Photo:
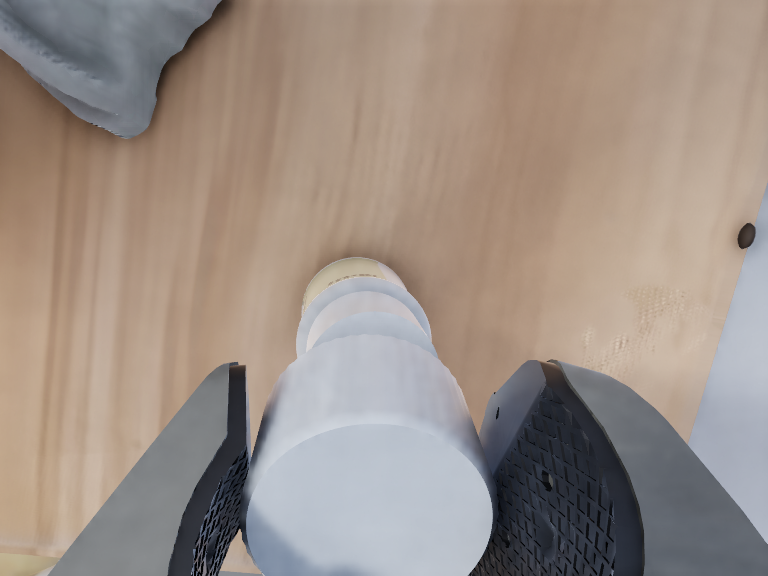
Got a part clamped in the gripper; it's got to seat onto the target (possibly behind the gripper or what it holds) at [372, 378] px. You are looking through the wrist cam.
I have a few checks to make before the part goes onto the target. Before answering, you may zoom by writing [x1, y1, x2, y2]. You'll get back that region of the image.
[210, 240, 540, 570]
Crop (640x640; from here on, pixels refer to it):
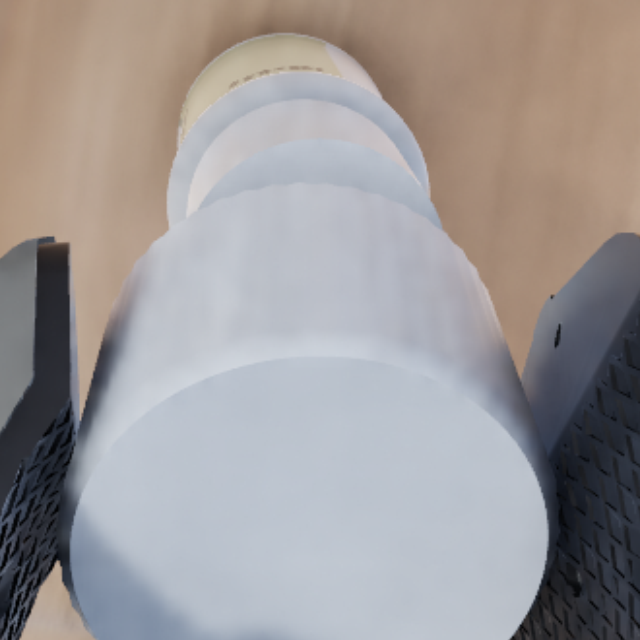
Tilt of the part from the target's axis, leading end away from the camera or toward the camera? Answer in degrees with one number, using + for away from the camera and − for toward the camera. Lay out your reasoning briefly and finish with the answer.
If it were straight, the part would be seen about 26° from end-on
It's seen about 35° from end-on
Its back end leans 35 - 26 = 9° away from the camera, so its leading end points toward the camera
Answer: -9
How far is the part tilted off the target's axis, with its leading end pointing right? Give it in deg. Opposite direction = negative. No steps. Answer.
4
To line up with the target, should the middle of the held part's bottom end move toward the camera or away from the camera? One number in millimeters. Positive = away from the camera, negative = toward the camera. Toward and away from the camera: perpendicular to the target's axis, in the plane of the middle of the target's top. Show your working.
Leading end at [303, 361], target at [316, 267]
Gap along the axis ≈ 29.0 mm
Pushed straight on, it lands at [284, 253]
Its miss has a component of 21.0 px toward the camera
Scale that way ≈ 7.88 px/mm
Offset = 21.0 / 7.88 = 2.7 mm
Answer: 2.7
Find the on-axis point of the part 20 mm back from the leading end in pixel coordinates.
[310, 518]
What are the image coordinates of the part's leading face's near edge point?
[262, 186]
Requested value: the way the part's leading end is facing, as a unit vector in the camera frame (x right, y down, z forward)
[-0.06, -0.35, 0.94]
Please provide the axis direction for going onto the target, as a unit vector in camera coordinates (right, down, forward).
[-0.11, -0.20, 0.97]
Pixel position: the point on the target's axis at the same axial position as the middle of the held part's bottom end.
[343, 379]
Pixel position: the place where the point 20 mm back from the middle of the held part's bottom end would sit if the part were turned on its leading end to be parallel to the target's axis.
[323, 482]
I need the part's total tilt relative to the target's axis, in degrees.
9 deg
